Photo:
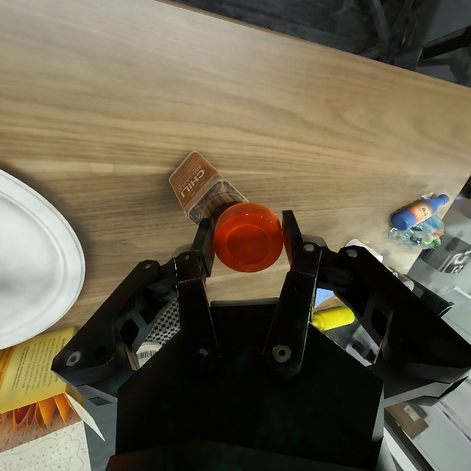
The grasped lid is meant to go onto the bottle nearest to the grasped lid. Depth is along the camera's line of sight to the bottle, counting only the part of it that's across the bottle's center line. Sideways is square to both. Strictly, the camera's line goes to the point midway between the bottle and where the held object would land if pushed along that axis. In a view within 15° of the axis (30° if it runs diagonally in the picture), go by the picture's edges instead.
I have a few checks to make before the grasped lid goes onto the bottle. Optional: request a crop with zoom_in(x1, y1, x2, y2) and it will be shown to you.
zoom_in(190, 160, 310, 280)
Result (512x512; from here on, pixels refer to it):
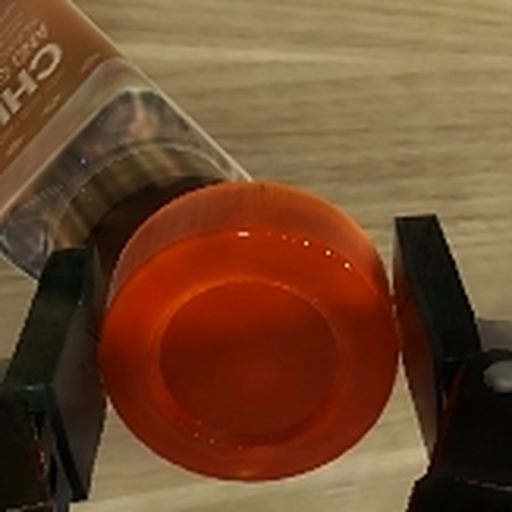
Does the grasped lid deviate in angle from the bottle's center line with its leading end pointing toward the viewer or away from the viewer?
Away
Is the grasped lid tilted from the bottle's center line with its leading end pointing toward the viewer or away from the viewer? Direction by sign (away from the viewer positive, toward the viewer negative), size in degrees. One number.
19
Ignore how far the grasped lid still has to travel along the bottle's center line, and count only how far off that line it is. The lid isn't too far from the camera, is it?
No, it isn't.
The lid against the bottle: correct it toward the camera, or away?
away
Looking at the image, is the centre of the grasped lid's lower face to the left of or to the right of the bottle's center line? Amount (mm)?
Right, 5.8 mm
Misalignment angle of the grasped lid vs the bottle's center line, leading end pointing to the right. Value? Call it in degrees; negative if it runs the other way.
20
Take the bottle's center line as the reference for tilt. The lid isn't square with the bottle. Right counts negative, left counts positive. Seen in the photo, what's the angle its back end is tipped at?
20°
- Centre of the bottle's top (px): [173, 273]
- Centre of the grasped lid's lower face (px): [249, 311]
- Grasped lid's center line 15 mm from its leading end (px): [247, 362]
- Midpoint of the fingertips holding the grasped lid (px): [247, 273]
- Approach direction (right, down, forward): [-0.39, -0.52, 0.76]
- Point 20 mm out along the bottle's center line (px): [220, 333]
